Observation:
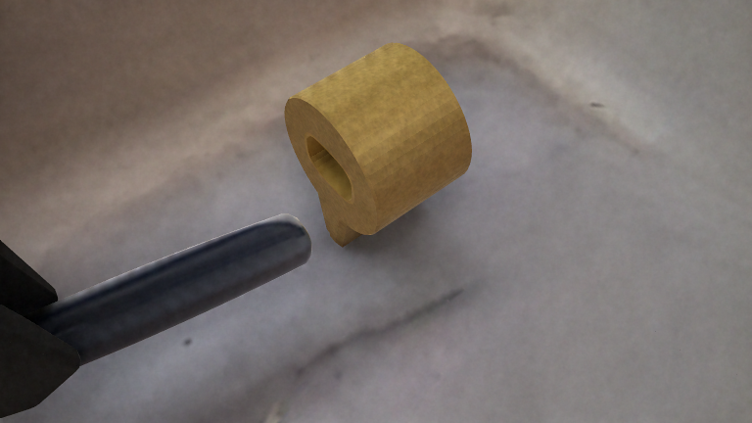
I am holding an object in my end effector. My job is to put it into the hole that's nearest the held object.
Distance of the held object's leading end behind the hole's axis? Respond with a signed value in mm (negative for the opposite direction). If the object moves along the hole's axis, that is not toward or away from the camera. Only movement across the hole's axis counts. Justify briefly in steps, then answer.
Leading end at [306, 233], hole at [328, 168]
Gap along the axis ≈ 13.8 mm
Pushed straight in, it lands at [355, 201]
Its miss has a component of 4.9 px toward the viewer
Scale that way ≈ 1.4 px/mm
Offset = 4.9 / 1.4 = 3.5 mm
Answer: -3.5
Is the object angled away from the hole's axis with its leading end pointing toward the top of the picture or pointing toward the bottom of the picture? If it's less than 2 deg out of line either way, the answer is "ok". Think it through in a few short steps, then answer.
Leading end at [306, 233]
50 mm back along its center line: [80, 329]
If it were straight, that would be at [100, 365]
The difference has a component of 40.7 px toward the top of the picture
At about 5.05 px/mm, that's 40.7 / 5.05 = 8.1 mm
Its rear end leans asin(8.1 / 50) = 9° that way, so its leading end points toward the bottom of the picture
Answer: down
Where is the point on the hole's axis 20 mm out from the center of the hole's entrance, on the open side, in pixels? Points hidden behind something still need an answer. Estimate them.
[256, 212]
